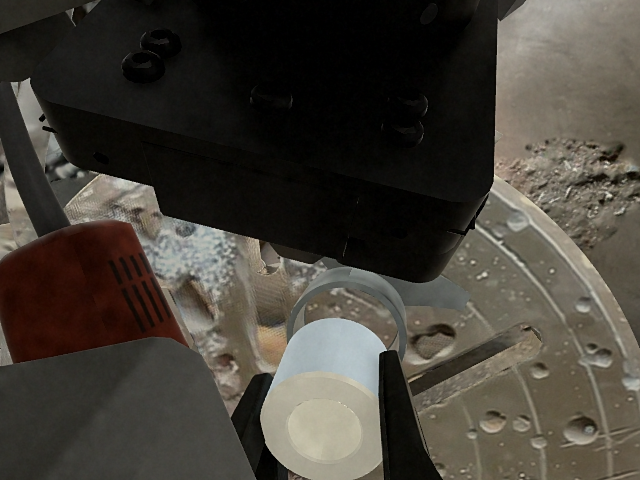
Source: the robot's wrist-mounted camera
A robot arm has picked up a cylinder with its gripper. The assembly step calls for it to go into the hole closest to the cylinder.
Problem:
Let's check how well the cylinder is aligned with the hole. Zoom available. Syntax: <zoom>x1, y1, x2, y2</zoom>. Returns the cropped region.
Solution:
<zoom>200, 230, 430, 460</zoom>
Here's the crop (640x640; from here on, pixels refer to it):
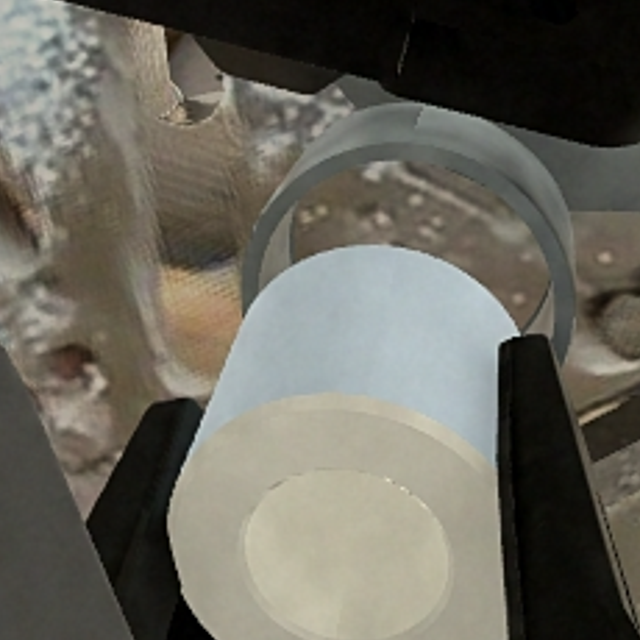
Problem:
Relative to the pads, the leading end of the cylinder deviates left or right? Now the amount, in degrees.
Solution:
0 degrees
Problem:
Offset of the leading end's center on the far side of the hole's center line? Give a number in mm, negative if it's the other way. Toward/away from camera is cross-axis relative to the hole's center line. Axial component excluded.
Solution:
7.5
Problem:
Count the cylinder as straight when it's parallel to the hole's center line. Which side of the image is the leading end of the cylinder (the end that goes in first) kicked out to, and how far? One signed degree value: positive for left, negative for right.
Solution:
3°
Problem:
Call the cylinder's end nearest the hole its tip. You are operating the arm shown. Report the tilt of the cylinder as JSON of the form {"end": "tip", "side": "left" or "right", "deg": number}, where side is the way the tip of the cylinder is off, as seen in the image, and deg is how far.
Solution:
{"end": "tip", "side": "left", "deg": 3}
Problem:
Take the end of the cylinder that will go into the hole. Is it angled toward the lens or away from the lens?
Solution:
Toward the lens
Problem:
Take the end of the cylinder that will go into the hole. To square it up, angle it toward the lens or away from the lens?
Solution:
Away from the lens
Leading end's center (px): (382, 373)
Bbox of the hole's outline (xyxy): [257, 160, 555, 443]
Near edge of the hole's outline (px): (444, 166)
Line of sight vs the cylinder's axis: 33 degrees
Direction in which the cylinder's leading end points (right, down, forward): [0.14, -0.30, 0.94]
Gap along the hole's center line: 3.5 mm
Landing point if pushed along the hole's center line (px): (385, 361)
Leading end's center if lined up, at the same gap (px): (400, 316)
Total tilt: 8 degrees
